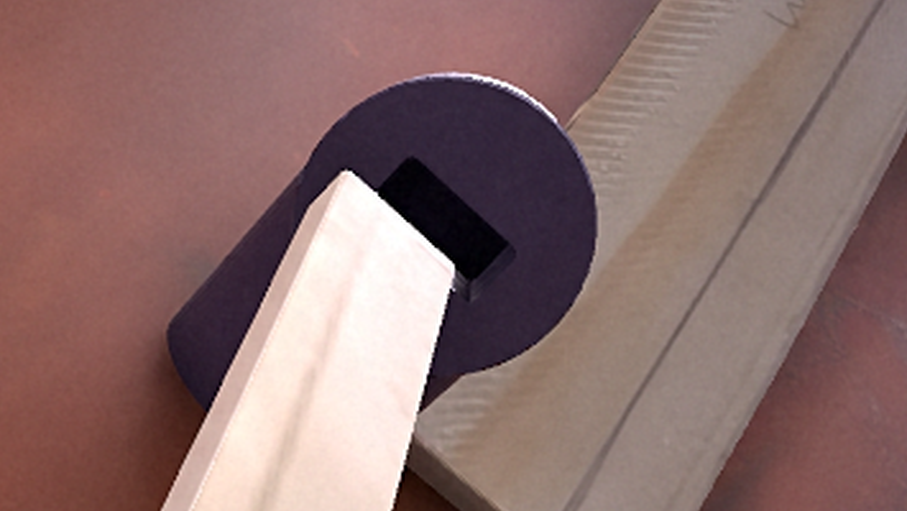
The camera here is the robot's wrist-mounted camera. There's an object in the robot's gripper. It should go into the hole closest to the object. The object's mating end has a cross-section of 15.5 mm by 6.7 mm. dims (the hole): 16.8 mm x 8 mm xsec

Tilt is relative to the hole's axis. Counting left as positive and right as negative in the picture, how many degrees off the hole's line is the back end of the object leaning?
3°
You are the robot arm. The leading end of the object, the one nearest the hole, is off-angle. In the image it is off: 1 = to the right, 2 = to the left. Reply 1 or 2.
1
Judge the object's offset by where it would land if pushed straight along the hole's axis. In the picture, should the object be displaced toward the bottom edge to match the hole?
Yes
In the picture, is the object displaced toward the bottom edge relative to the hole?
No
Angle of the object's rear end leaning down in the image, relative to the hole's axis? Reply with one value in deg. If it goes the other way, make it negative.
12
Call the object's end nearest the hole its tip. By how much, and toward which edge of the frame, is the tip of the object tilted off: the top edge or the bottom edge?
12° toward the top edge
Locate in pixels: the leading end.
(381, 237)
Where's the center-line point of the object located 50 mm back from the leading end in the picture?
(312, 422)
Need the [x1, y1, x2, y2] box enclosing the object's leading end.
[304, 164, 459, 309]
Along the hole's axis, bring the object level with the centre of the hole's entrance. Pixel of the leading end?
(392, 217)
